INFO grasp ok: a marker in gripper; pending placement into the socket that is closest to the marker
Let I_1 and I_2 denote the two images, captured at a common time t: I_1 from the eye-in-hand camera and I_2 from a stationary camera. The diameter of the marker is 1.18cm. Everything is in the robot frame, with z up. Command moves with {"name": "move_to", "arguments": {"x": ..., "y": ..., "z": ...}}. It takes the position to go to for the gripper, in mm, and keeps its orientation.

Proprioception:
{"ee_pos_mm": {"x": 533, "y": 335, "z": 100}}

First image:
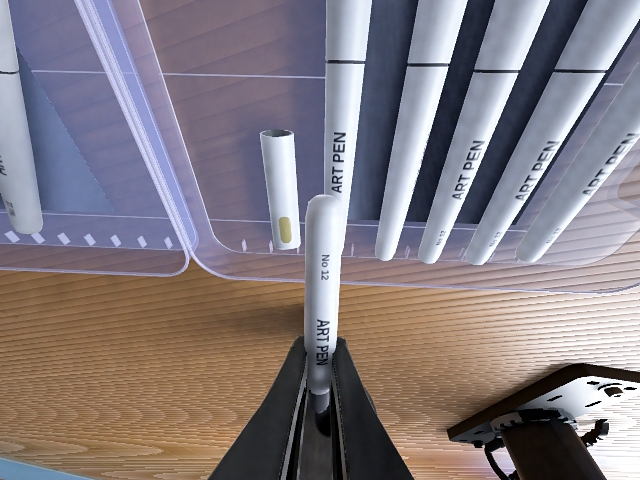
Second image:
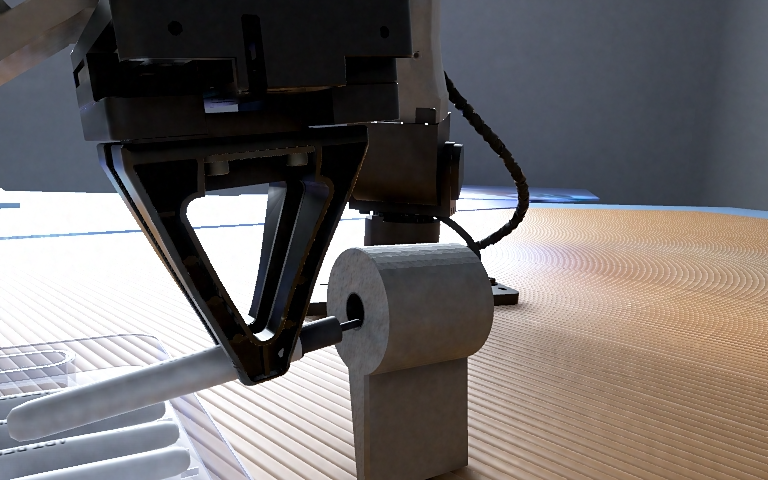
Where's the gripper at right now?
{"x": 533, "y": 335, "z": 100}
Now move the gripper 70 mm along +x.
{"name": "move_to", "arguments": {"x": 603, "y": 335, "z": 100}}
